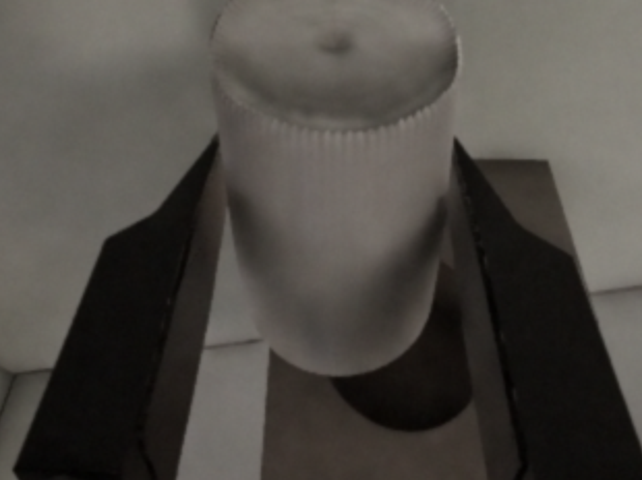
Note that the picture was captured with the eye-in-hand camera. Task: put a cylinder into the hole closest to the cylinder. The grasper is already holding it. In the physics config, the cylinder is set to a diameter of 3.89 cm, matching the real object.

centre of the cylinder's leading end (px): x=336, y=278
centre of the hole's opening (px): x=400, y=327
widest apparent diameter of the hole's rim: 192 px
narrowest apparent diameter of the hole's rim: 165 px
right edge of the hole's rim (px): x=489, y=345
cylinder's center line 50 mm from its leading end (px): x=333, y=100
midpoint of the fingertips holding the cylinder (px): x=336, y=121
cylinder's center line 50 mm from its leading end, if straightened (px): x=338, y=129
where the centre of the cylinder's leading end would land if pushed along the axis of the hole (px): x=336, y=326

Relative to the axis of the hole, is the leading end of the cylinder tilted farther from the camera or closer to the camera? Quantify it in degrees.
closer, 6 degrees

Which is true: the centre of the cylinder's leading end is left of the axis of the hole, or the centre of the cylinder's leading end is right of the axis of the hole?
left

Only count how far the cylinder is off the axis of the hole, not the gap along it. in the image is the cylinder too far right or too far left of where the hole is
too far left

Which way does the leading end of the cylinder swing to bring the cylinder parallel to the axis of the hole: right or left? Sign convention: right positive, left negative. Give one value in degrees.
-2

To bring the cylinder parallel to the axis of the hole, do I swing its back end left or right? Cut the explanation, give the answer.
right
